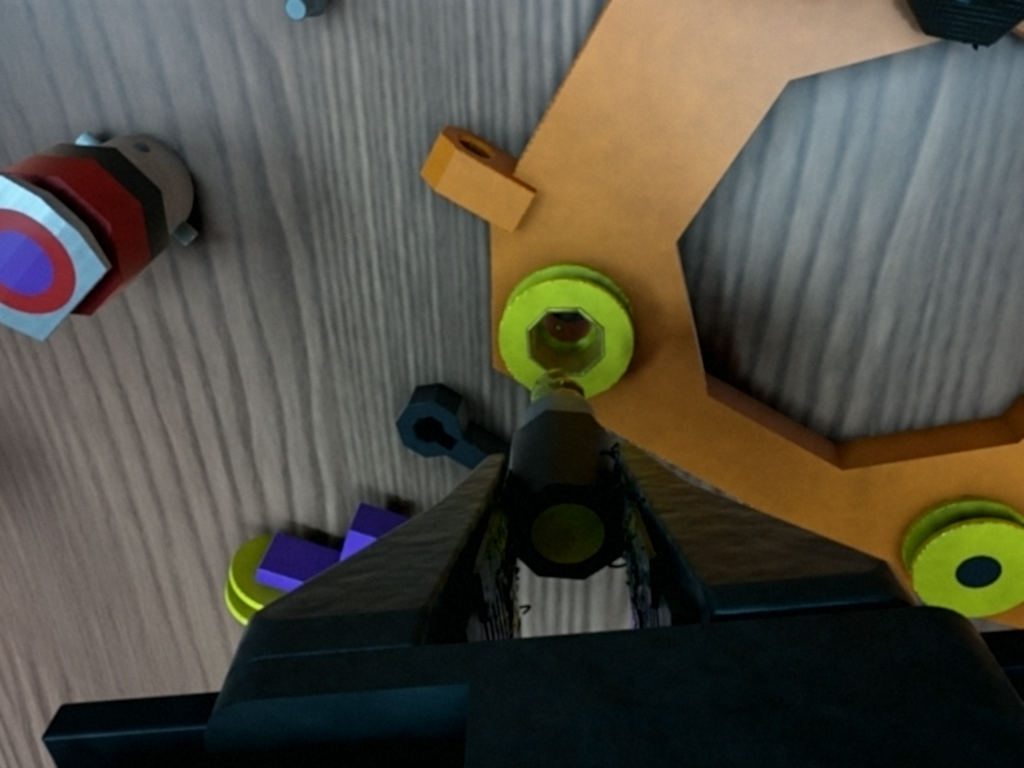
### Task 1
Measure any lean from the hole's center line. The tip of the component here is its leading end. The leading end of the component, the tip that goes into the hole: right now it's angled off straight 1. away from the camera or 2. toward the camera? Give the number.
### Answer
1
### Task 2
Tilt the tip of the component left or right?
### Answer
Right
